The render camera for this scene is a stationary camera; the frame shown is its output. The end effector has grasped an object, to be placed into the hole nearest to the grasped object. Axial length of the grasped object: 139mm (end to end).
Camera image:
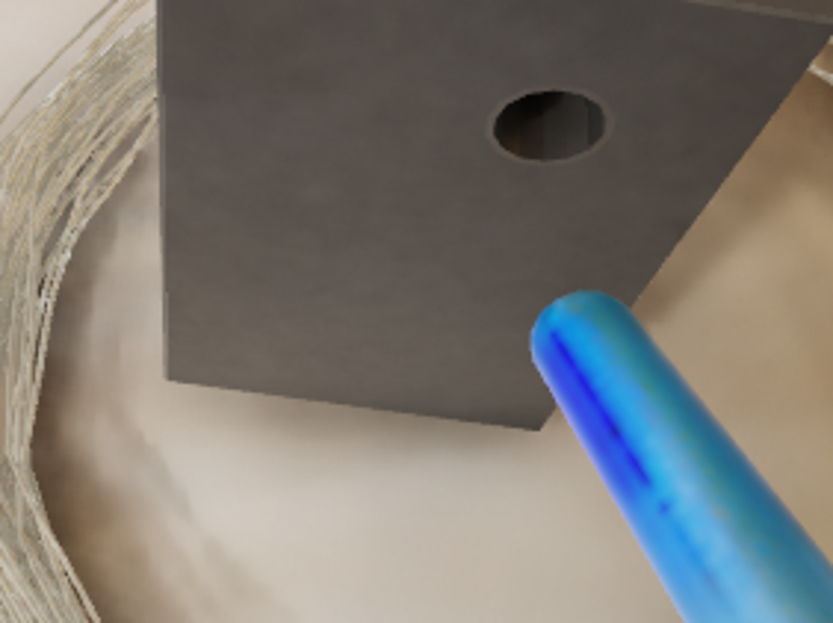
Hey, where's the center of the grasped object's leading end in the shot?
(572, 322)
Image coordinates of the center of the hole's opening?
(549, 127)
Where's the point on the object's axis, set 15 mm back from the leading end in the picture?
(645, 430)
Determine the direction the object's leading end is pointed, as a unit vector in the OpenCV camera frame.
[-0.14, -0.46, 0.88]
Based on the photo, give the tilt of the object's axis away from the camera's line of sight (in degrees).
38
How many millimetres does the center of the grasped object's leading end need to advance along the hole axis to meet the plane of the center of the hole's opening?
25.0 mm
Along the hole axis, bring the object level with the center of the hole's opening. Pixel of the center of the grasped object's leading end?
(559, 107)
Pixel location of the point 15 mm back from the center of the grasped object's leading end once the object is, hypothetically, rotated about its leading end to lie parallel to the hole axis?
(582, 489)
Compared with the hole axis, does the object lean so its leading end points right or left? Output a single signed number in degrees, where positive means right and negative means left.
-18
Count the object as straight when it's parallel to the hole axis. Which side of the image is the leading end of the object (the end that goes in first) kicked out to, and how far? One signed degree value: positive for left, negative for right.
18°
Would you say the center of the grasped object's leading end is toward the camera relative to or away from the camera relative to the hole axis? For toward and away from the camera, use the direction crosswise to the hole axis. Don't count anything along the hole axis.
toward
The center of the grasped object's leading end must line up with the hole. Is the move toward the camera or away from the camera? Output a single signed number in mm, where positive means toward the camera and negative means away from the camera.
-2.9
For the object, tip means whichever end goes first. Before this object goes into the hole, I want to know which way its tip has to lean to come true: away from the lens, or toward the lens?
Toward the lens
